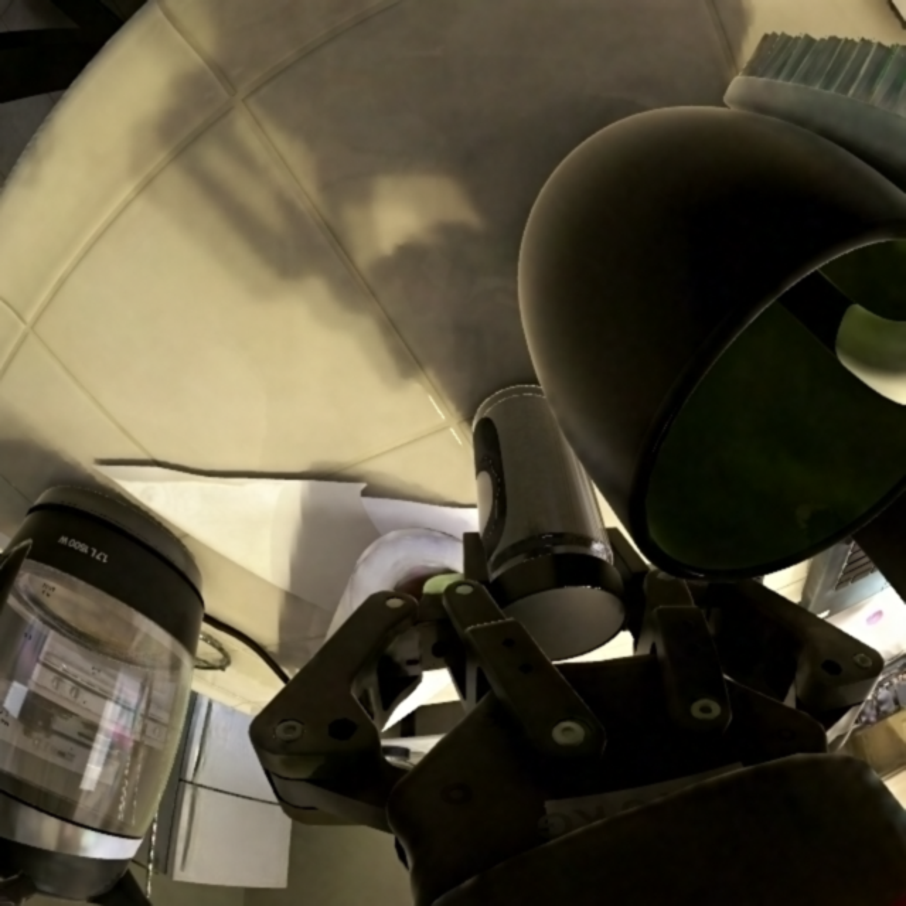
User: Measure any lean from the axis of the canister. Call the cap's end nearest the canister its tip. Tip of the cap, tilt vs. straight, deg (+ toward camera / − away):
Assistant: -7°
